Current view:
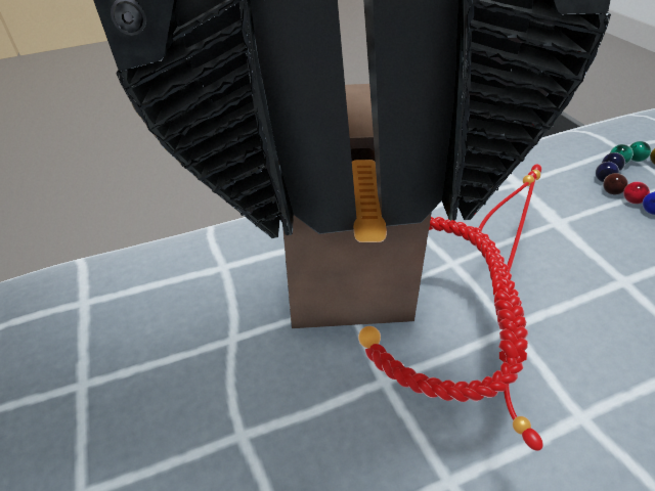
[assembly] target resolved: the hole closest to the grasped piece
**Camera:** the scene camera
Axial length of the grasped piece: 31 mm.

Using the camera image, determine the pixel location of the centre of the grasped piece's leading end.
(362, 163)
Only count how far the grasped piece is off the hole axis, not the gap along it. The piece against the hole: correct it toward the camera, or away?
away
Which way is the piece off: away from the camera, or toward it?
toward
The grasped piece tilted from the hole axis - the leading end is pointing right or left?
right
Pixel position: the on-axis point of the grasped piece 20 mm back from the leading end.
(367, 209)
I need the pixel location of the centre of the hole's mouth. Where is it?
(360, 156)
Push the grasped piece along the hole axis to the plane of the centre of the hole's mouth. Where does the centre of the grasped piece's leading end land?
(359, 149)
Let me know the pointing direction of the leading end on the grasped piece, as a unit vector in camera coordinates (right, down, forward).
[-0.01, -0.66, 0.75]
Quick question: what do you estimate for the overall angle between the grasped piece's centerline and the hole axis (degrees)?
4
